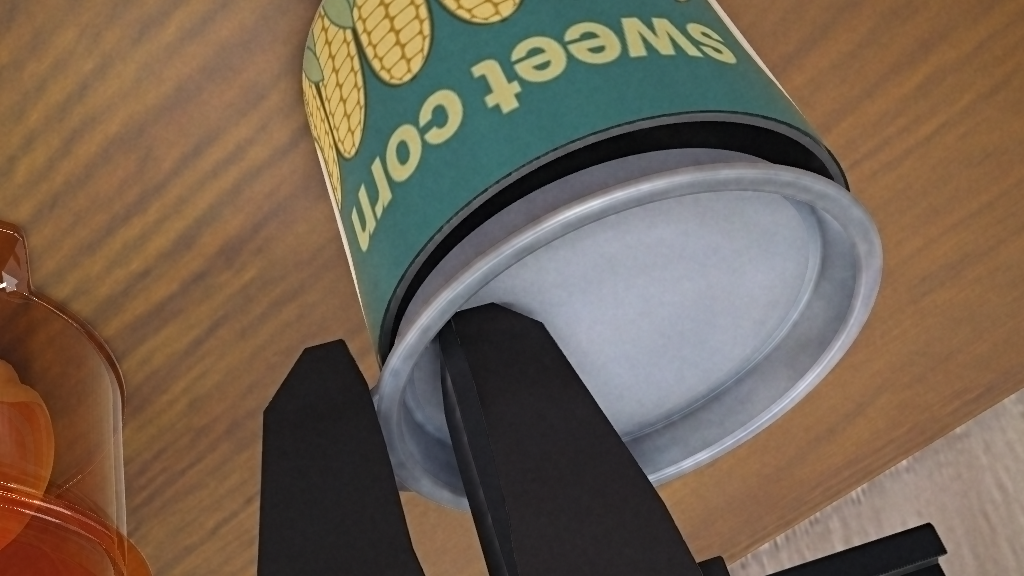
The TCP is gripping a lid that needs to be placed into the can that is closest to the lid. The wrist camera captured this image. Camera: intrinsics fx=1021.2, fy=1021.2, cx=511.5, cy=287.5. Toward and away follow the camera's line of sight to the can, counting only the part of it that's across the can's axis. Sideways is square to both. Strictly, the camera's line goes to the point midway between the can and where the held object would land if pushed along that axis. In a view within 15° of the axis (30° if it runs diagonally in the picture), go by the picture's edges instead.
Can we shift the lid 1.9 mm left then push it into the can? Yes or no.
No. That move goes the wrong way. Shift the lid 1.9 mm right. Then slide it straight in.
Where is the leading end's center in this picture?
(612, 321)
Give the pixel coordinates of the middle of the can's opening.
(621, 306)
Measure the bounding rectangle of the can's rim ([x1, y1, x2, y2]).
[389, 116, 839, 446]
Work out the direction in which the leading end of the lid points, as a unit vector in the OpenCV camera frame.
[-0.30, -0.73, 0.61]
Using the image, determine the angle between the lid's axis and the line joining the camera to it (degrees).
56
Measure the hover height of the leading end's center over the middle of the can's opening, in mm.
1.2
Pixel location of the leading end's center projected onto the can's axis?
(624, 312)
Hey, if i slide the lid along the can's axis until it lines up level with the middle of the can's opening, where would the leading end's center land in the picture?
(608, 314)
